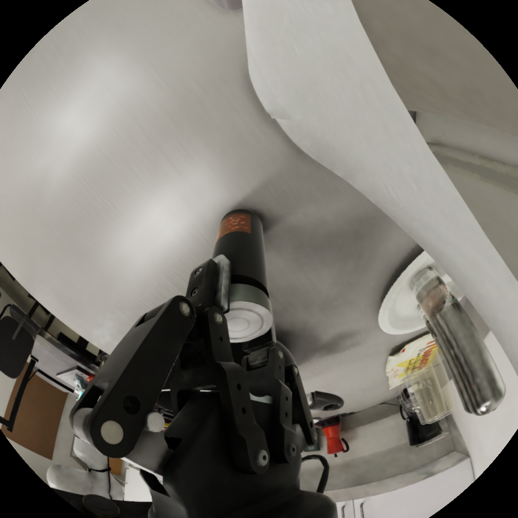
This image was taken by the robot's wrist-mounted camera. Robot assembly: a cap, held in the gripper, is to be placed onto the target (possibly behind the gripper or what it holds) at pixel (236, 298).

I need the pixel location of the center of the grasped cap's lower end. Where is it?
(235, 307)

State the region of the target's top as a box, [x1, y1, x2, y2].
[204, 274, 268, 317]

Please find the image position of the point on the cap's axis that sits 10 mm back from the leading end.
(236, 321)

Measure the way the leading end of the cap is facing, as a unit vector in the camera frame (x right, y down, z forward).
[-0.12, -0.62, 0.77]

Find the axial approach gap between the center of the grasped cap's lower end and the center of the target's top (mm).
6.7 mm

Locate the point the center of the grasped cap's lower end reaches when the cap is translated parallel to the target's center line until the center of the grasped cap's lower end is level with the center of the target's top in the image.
(236, 298)

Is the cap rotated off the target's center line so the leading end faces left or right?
left

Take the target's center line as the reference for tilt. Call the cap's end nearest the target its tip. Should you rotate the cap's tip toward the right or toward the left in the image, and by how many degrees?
Toward the right, 5°
